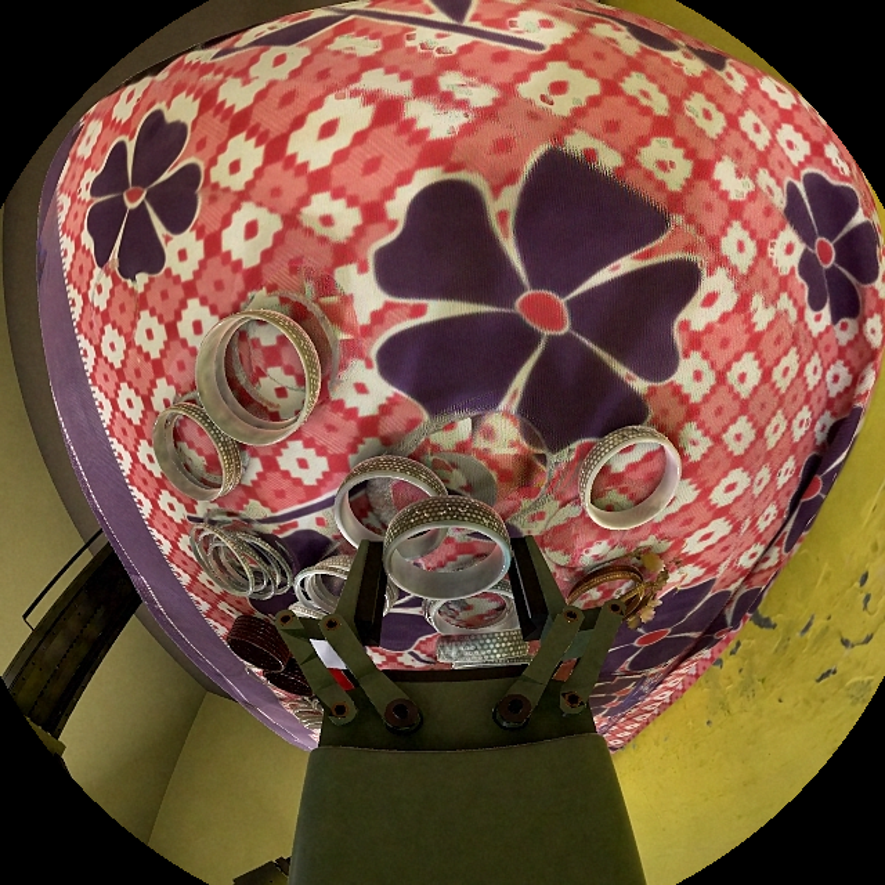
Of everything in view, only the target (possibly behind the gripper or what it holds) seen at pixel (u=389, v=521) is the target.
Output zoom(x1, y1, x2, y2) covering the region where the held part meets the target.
zoom(280, 310, 610, 640)
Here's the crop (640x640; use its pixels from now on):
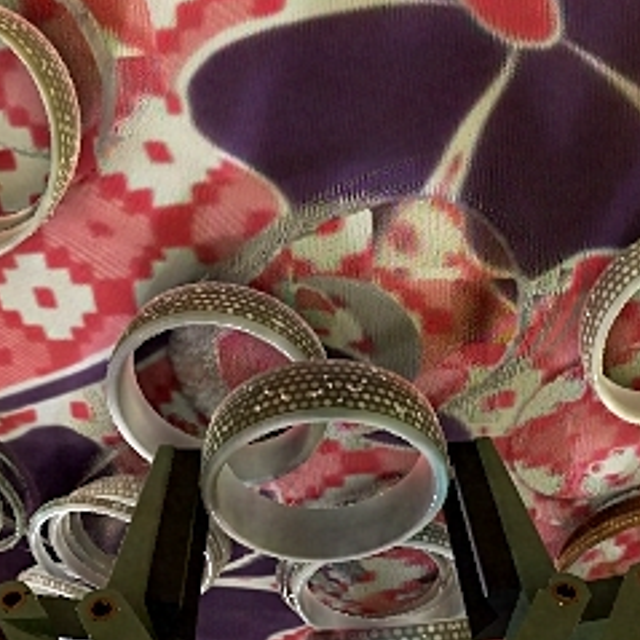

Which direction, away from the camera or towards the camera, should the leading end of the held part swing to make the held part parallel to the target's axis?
away

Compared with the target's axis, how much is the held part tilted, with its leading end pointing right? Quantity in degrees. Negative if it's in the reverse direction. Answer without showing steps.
-5

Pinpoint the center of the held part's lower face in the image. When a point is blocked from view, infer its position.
(323, 445)

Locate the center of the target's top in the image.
(213, 410)

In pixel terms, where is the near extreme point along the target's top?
(223, 314)

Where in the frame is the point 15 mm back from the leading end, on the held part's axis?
(325, 486)

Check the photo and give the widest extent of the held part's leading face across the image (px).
231 px

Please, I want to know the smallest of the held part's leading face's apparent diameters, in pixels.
157 px

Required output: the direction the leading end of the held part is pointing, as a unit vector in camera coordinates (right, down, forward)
[-0.02, -0.52, 0.85]

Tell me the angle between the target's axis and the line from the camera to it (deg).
41°

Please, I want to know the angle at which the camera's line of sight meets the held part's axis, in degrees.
48°

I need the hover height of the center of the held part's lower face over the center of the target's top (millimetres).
6 mm

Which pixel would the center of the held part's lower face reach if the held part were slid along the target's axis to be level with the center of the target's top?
(323, 431)

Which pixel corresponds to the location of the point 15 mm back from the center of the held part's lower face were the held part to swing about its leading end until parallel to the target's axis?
(321, 483)
